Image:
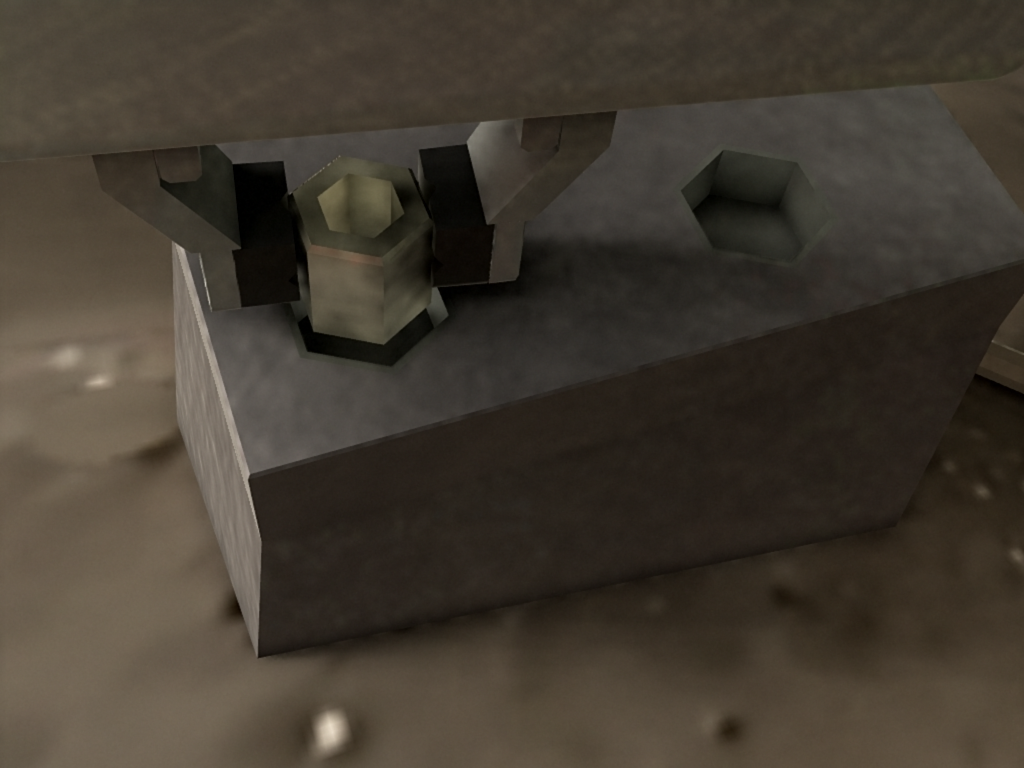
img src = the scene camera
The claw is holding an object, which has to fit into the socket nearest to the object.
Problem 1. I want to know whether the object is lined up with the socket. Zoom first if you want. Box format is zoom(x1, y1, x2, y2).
zoom(220, 150, 490, 420)
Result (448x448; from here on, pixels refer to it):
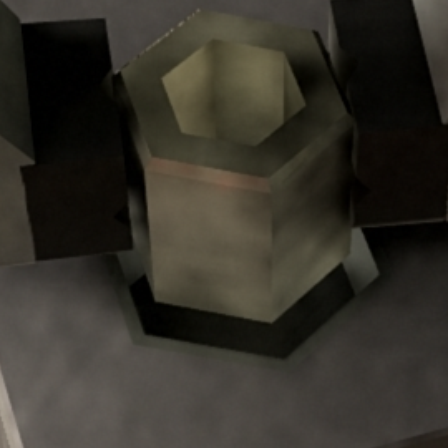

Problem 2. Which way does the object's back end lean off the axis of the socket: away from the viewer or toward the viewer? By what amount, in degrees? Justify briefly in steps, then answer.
If it were straight, the object would be seen about 36° from end-on
It's seen about 37° from end-on
Its back end leans 37 - 36 = 1° away from the viewer, so its leading end points toward the viewer
Final answer: 1 degree away

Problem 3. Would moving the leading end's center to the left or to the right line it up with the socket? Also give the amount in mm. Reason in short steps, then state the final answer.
Leading end at [237, 232], socket at [243, 250]
Gap along the axis ≈ 0.6 mm
Pushed straight in, it lands at [237, 235]
Its miss has a component of 5.6 px to the left
Scale that way ≈ 9.68 px/mm
Offset = 5.6 / 9.68 = 0.6 mm
Final answer: 0.6 mm right

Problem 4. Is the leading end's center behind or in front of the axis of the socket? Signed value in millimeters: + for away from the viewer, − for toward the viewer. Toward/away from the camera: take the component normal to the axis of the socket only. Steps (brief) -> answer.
Leading end at [237, 232], socket at [243, 250]
Gap along the axis ≈ 0.6 mm
Pushed straight in, it lands at [237, 235]
Its miss has a component of 14.6 px away from the viewer
Scale that way ≈ 7.84 px/mm
Offset = 14.6 / 7.84 = 1.9 mm
Final answer: +1.9

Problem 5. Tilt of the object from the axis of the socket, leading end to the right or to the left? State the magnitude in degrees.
0 degrees

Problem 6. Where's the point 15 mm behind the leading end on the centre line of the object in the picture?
[234, 139]

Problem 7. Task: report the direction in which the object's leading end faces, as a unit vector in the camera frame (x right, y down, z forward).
[-0.09, 0.54, 0.83]
